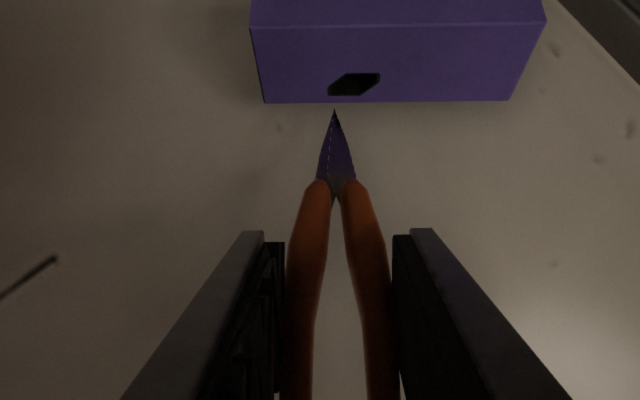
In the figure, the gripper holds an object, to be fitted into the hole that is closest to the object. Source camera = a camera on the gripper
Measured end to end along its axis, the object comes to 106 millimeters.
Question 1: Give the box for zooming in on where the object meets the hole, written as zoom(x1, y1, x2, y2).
zoom(240, 70, 460, 290)
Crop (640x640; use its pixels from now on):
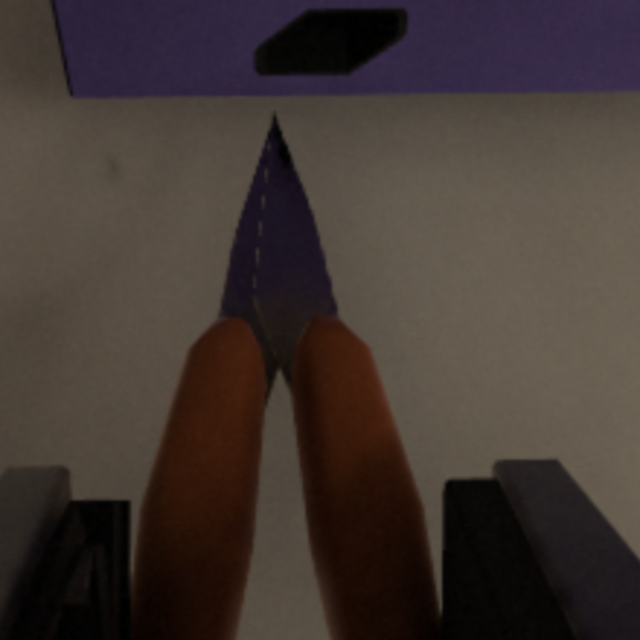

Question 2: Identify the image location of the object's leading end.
(273, 118)

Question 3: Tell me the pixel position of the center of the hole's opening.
(329, 42)

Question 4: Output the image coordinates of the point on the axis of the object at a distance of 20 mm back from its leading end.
(277, 285)

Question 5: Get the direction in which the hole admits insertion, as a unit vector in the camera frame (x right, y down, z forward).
[0.01, -0.88, 0.47]

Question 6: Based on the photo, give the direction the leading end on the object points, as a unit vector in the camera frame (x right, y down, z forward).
[0.00, -0.75, 0.66]

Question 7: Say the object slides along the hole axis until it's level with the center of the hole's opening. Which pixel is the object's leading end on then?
(272, 85)

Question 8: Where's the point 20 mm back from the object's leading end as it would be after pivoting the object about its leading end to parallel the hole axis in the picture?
(274, 323)

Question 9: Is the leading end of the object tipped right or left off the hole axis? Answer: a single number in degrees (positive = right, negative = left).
-1

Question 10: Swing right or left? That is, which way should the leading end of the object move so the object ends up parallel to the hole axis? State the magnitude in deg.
1° right

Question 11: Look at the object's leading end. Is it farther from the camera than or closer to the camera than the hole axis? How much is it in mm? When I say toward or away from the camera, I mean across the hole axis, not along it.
5.2 mm farther

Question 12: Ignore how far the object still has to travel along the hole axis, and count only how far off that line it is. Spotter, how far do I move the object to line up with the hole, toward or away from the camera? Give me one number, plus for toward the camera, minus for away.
+5.2 mm

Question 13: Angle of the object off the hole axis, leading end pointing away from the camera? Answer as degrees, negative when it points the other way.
+14

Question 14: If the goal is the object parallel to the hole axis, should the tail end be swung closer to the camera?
No
